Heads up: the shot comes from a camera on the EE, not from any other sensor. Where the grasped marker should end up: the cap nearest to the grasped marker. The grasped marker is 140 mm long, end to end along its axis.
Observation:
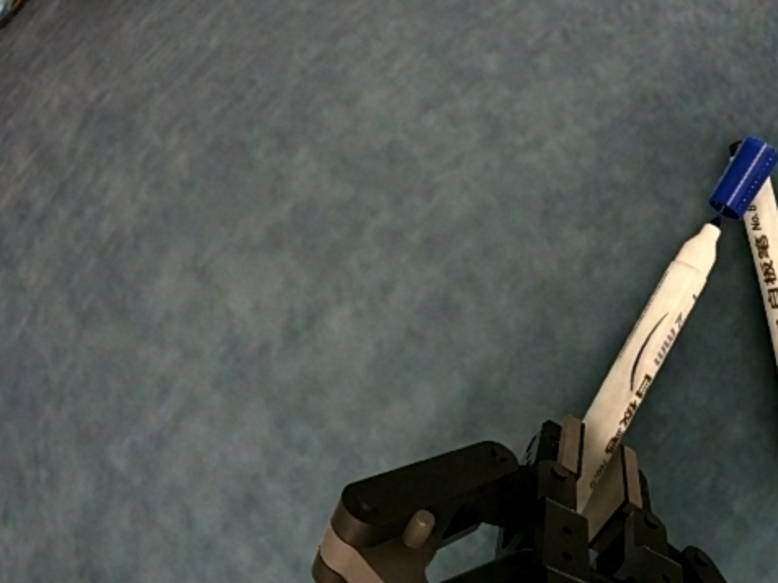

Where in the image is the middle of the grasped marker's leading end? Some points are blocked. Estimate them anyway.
(719, 216)
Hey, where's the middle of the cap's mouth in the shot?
(724, 210)
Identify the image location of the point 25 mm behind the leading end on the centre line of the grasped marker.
(690, 269)
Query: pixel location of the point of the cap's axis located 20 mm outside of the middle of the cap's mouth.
(698, 252)
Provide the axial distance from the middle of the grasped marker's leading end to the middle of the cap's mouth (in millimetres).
4
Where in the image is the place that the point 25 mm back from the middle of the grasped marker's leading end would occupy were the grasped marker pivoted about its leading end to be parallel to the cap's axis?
(686, 271)
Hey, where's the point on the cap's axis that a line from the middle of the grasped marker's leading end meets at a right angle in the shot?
(719, 218)
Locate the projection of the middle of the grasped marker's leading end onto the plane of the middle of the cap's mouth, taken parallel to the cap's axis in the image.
(724, 208)
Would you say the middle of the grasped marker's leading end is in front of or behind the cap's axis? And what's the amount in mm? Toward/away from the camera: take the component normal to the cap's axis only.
Can't tell exactly from this view: somewhere between 6 mm in front and 5 mm behind. A closer look or another angle would help.
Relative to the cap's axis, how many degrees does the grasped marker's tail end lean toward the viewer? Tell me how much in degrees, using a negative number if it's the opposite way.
12.2
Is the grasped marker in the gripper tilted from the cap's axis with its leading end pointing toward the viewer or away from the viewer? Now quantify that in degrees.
12.2° away
